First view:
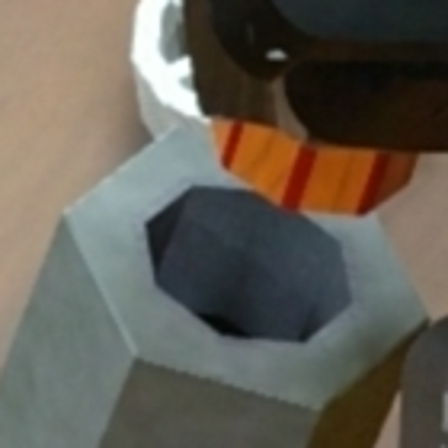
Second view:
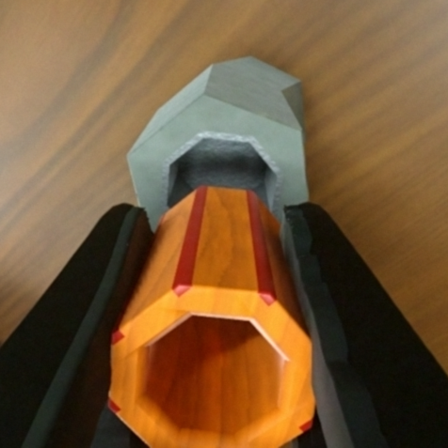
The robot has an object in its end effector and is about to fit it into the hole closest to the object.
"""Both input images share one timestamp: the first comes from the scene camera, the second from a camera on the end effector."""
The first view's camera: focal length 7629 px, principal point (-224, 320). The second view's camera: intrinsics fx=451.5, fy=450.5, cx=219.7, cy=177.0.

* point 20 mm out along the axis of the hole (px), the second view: (218, 236)

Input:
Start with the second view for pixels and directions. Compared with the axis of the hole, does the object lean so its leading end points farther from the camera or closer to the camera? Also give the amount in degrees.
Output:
farther, 6 degrees

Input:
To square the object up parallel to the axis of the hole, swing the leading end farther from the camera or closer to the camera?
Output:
closer
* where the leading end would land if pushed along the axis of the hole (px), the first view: (255, 276)

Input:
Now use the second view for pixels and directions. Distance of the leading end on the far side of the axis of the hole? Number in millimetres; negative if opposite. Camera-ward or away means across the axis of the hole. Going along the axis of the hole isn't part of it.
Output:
1.9
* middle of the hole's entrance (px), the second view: (221, 190)
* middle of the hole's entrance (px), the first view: (248, 263)
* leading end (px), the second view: (220, 245)
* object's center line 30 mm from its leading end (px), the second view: (215, 357)
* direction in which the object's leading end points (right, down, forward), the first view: [-0.22, 0.75, 0.63]
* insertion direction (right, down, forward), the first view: [-0.24, 0.67, 0.71]
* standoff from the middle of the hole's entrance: 19.9 mm
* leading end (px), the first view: (307, 151)
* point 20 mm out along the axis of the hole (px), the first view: (300, 137)
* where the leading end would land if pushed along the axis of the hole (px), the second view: (222, 199)
